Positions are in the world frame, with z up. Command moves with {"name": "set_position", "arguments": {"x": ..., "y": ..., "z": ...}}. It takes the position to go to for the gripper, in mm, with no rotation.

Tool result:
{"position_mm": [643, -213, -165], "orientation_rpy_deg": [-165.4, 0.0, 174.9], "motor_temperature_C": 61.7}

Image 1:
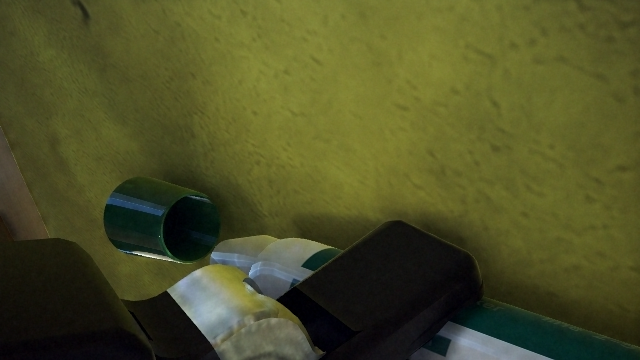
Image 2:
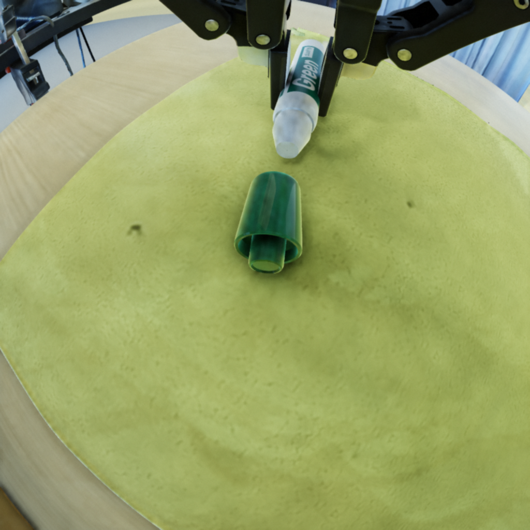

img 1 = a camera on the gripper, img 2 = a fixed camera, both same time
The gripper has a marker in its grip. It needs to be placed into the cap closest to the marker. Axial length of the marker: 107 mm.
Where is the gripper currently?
[643, -213, -165]
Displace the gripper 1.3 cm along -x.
{"name": "set_position", "arguments": {"x": 630, "y": -213, "z": -165}}
